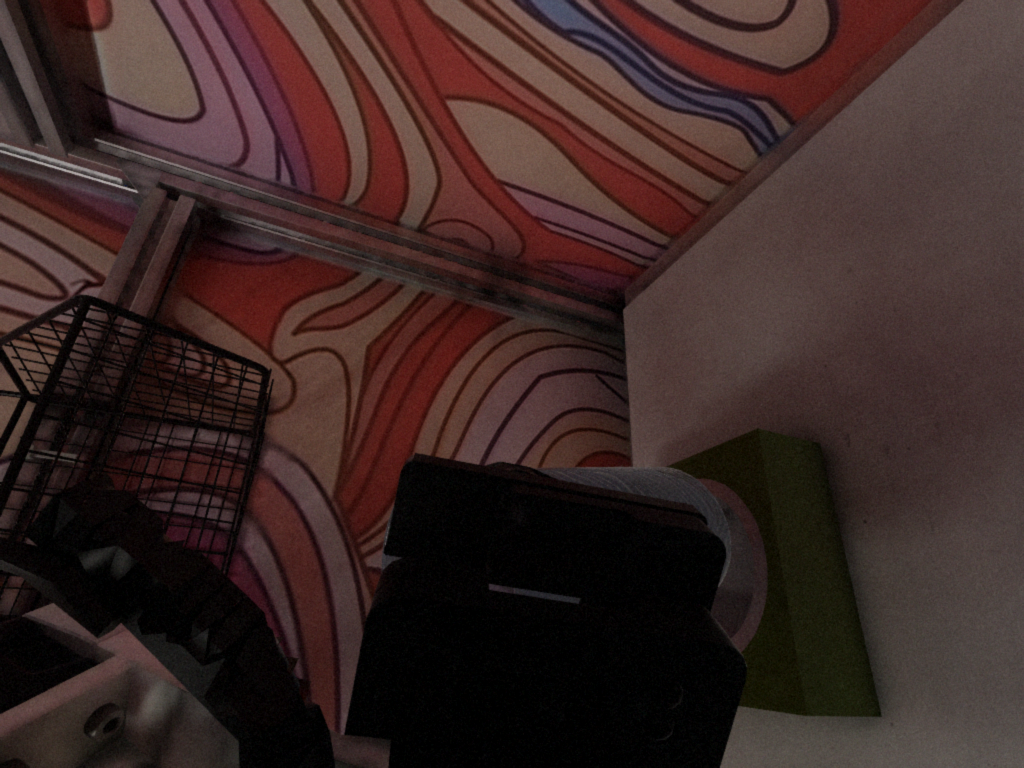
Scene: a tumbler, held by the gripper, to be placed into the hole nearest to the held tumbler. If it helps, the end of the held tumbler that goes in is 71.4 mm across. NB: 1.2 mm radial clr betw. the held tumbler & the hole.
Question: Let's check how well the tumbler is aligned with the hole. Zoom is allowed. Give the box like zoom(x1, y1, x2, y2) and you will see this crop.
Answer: zoom(500, 270, 910, 680)
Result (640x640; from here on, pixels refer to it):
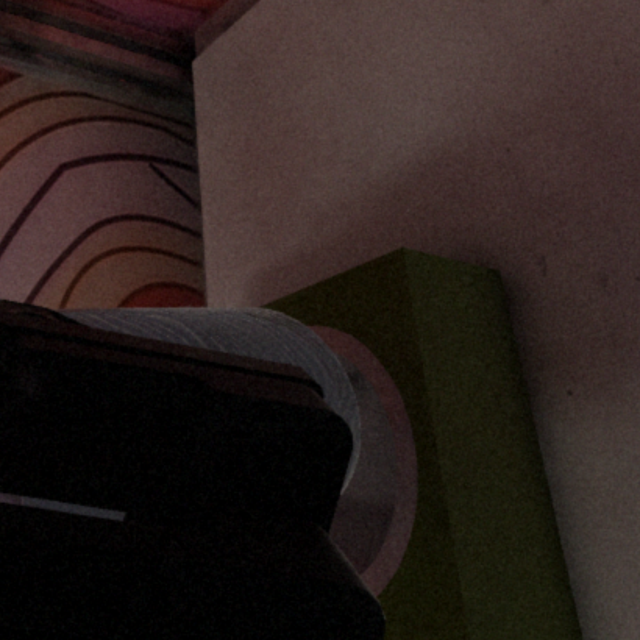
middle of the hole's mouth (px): (306, 462)
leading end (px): (262, 410)
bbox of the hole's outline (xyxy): [236, 347, 397, 590]
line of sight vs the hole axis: 49 deg
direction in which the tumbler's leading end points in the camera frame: [0.74, 0.04, 0.67]
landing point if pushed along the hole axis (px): (296, 415)
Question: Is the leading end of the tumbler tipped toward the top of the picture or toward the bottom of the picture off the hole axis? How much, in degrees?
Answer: up, 13 deg
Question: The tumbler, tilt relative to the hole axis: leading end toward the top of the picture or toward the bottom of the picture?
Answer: up
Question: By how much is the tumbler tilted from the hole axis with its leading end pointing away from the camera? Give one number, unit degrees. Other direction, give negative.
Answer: 20
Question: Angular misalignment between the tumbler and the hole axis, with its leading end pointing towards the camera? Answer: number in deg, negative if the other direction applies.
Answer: -20
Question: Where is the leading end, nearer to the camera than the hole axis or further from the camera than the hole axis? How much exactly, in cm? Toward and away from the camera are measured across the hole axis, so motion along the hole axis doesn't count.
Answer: further, 0.59 cm
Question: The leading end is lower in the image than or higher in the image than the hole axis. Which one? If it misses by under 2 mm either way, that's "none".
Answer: higher
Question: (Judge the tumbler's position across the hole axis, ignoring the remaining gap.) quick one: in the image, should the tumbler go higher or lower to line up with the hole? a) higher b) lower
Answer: b
